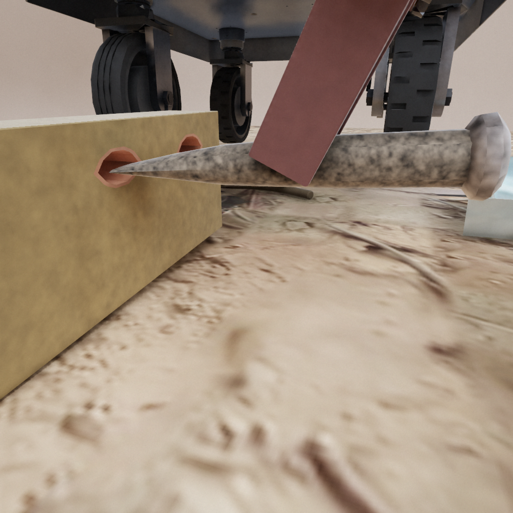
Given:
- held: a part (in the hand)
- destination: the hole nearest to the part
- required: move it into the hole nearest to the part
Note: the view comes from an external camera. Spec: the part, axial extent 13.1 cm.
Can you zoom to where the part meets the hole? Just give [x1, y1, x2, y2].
[60, 40, 330, 310]
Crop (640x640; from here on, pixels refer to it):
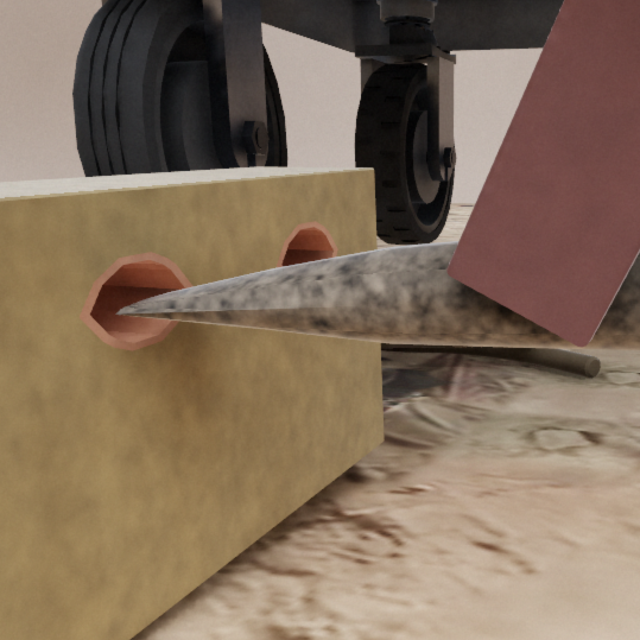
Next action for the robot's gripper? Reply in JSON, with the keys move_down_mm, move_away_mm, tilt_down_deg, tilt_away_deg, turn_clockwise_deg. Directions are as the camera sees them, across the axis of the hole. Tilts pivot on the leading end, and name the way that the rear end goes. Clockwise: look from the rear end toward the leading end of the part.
{"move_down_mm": 0.1, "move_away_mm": 0.2, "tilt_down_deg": 4, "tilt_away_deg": -3, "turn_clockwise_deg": 0}
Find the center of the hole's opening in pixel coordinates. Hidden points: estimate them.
(141, 301)
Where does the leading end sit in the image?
(156, 301)
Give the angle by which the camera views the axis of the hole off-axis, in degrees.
54°
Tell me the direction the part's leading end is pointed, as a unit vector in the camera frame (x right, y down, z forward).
[-0.97, -0.03, 0.25]
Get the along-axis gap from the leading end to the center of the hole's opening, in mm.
3.1 mm
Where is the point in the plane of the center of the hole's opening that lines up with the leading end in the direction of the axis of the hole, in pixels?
(140, 300)
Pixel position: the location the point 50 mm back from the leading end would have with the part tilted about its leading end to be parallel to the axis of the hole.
(442, 318)
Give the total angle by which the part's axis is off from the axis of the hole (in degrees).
5°
